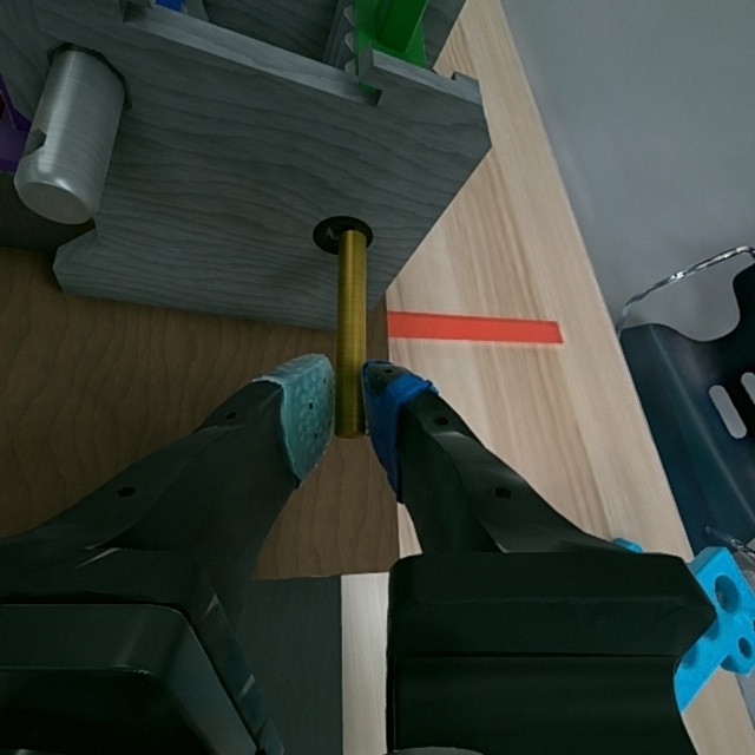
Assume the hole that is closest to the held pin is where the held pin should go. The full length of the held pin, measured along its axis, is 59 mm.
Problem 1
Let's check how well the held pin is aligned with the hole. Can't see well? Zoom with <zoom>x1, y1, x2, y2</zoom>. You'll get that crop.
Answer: <zoom>290, 200, 440, 350</zoom>
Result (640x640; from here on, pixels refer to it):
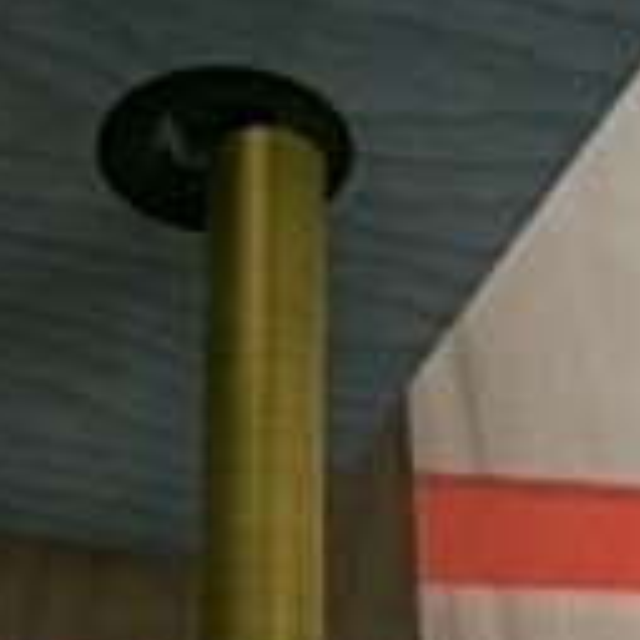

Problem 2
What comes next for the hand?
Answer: Swing the held pin's back end 3.2° toward the viewer, pivoting on its leading end. Shift the held pin 2.7 mm to the left and 0.8 mm away from the viewer. Then slide it straight in.

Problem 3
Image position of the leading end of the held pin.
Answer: (265, 156)

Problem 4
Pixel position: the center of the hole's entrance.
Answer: (226, 153)

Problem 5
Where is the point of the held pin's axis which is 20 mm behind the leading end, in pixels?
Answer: (262, 415)

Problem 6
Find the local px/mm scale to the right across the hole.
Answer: 14.4

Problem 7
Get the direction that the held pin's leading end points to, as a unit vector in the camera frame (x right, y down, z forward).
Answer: [-0.01, -0.95, 0.31]

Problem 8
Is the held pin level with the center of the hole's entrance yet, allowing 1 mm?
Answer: yes

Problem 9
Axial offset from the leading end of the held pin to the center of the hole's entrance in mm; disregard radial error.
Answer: 0.8 mm

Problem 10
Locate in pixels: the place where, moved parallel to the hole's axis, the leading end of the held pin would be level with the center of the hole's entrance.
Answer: (265, 147)

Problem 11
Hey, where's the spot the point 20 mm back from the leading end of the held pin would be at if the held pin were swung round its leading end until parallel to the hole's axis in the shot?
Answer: (264, 406)

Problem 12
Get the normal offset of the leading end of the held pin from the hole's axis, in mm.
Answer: 2.8
